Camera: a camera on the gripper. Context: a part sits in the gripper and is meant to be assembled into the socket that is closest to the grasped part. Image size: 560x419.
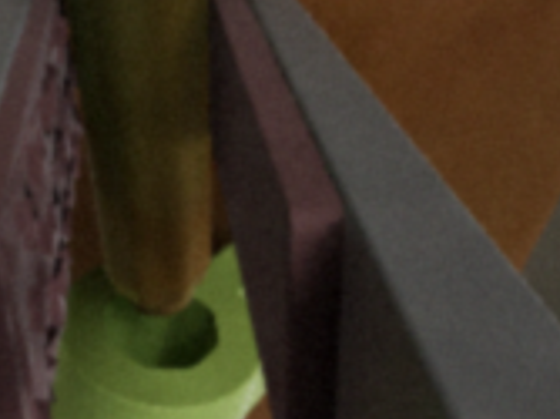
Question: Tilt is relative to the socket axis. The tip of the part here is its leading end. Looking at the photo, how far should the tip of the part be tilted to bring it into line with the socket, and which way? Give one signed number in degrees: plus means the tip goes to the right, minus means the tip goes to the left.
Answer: -10°

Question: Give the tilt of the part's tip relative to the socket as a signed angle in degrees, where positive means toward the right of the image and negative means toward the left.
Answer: +10°

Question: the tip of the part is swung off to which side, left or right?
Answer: right

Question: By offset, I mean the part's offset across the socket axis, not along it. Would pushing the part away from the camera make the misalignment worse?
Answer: Yes

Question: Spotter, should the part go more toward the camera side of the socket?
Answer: Yes

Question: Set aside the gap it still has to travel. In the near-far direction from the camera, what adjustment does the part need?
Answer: Move it nearer the camera.

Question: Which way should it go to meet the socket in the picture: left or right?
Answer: Right

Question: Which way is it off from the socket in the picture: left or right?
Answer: Left

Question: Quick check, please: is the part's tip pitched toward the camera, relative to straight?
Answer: No

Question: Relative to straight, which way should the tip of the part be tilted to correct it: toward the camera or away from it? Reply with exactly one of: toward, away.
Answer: toward
